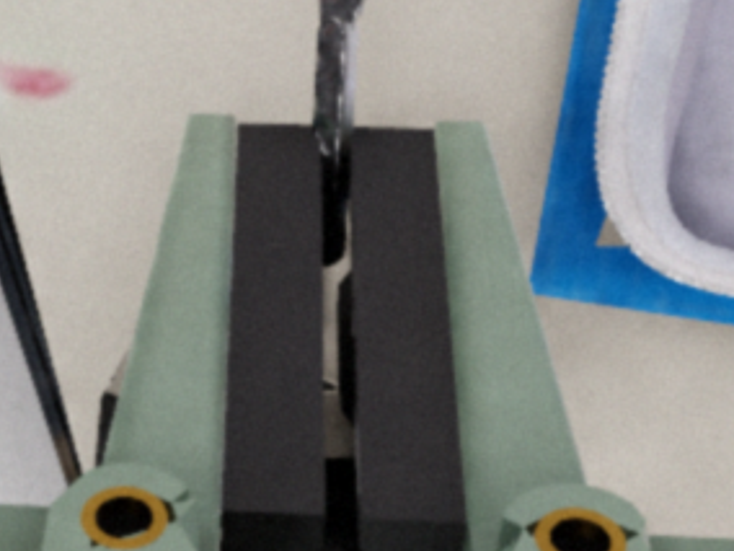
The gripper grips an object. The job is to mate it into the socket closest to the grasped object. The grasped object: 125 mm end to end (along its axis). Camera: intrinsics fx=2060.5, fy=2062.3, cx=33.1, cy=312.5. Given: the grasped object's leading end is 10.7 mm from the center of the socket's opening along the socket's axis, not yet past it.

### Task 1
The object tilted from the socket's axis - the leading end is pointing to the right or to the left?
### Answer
Right

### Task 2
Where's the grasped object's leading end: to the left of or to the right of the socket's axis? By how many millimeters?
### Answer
0.1 mm right

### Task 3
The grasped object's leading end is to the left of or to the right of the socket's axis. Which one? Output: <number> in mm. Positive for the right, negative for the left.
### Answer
0.1

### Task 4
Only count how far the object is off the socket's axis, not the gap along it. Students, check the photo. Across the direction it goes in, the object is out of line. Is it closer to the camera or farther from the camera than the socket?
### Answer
Farther

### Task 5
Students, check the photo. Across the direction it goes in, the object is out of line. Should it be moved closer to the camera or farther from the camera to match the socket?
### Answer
Closer
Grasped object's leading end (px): (324, 265)
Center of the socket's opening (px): (307, 383)
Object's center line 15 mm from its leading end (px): (333, 105)
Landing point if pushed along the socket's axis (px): (310, 375)
